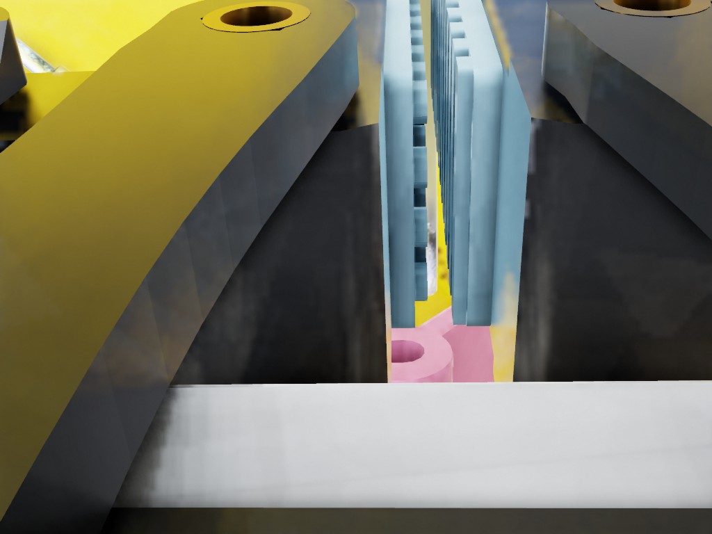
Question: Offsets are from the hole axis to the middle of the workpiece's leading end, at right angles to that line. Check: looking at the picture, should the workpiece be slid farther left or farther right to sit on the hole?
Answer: Farther left

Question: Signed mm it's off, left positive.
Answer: -4.8 mm

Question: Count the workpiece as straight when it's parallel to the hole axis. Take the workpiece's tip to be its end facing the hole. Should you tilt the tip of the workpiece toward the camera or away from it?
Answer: toward

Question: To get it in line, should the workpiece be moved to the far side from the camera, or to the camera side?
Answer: To the far side from the camera, 3.3 mm.
